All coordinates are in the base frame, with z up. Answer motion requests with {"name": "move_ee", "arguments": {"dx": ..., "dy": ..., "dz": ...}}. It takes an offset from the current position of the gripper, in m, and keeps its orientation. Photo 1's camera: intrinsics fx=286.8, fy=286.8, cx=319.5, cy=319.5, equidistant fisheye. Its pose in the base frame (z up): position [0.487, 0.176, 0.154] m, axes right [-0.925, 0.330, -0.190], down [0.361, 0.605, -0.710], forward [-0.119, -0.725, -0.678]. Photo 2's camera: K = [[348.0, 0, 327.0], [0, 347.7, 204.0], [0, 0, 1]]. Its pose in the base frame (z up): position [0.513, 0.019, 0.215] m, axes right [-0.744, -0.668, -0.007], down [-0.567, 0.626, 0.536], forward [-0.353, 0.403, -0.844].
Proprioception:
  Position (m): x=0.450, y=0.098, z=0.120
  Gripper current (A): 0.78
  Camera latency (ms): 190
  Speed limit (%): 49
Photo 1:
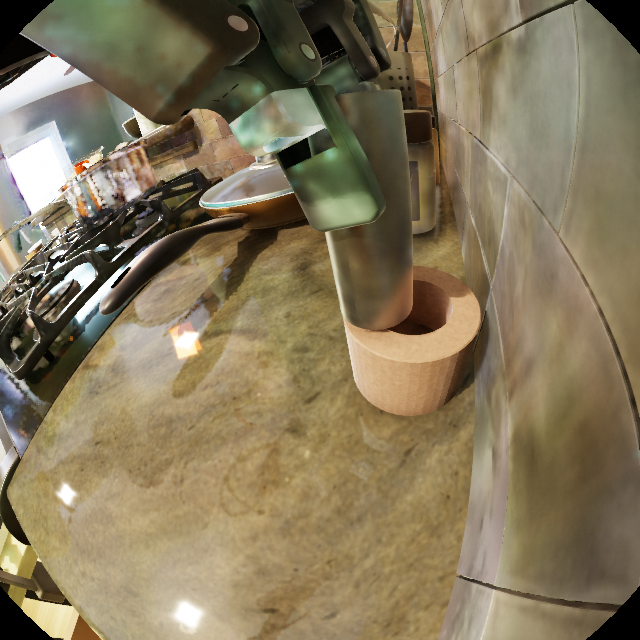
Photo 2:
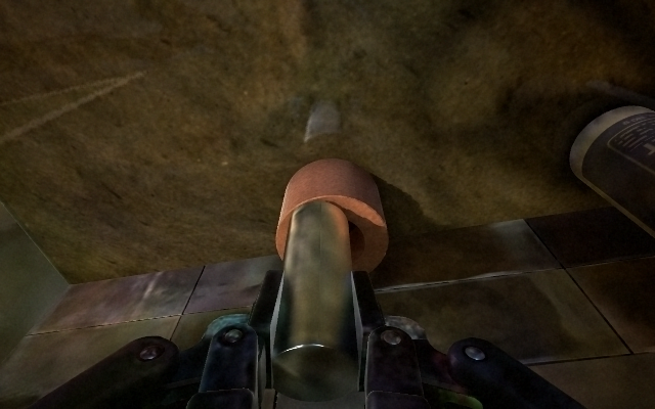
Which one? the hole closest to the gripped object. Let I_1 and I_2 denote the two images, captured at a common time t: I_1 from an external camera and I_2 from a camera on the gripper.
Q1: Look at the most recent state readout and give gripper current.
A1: 0.78 A
